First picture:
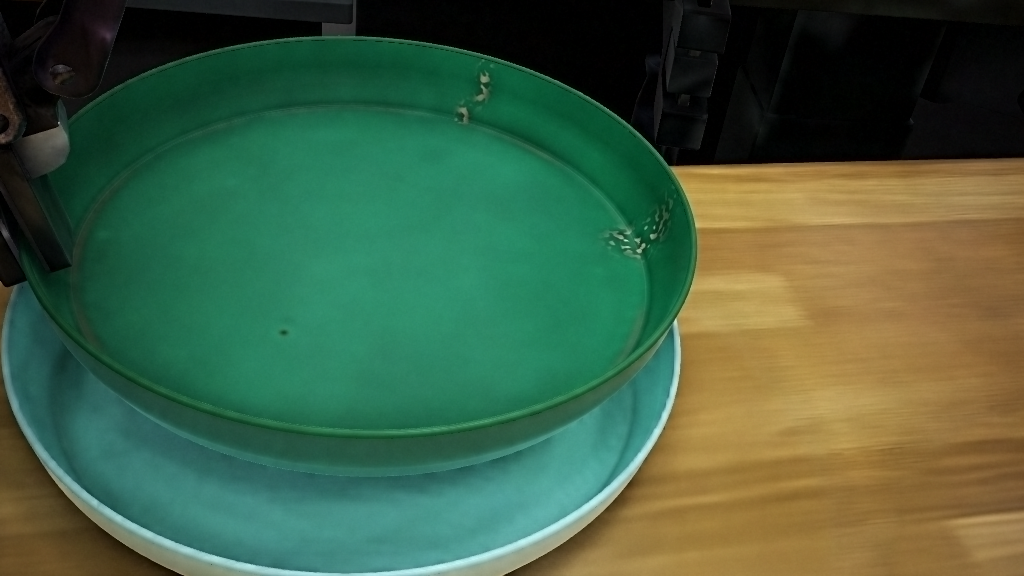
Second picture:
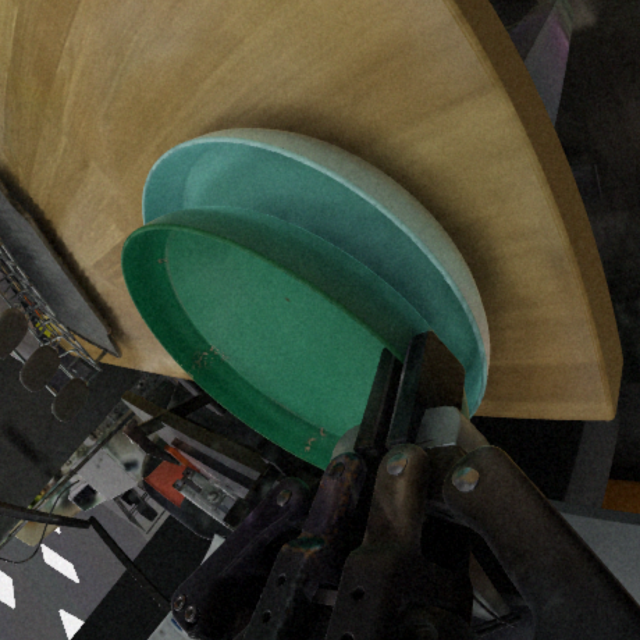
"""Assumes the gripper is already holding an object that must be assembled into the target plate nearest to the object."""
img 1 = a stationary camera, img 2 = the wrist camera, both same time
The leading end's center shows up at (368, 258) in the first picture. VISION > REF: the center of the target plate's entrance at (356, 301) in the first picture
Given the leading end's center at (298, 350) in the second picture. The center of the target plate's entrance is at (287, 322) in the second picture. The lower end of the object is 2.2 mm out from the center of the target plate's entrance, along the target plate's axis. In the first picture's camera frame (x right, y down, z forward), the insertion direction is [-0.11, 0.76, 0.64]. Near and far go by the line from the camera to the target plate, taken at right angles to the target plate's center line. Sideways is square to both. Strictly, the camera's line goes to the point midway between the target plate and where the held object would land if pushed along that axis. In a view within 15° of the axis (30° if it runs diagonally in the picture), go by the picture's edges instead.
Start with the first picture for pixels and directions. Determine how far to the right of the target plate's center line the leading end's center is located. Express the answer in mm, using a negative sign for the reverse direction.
3.0

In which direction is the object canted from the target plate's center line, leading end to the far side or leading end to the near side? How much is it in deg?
near side, 0.8°

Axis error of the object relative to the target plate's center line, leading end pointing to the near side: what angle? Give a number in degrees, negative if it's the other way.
0.8

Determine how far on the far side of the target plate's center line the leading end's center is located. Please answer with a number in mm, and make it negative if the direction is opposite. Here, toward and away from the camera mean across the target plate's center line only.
16.8

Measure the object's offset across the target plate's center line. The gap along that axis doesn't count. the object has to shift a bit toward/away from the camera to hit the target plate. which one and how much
toward, 16.8 mm
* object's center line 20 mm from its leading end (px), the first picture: (369, 201)
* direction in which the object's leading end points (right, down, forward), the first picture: [-0.11, 0.77, 0.63]
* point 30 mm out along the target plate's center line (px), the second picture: (248, 371)
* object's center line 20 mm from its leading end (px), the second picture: (275, 382)
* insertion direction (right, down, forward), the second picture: [0.53, -0.66, 0.54]
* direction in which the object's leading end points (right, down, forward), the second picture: [0.52, -0.67, 0.53]
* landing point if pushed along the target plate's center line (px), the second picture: (300, 347)
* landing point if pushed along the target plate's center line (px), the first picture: (367, 263)
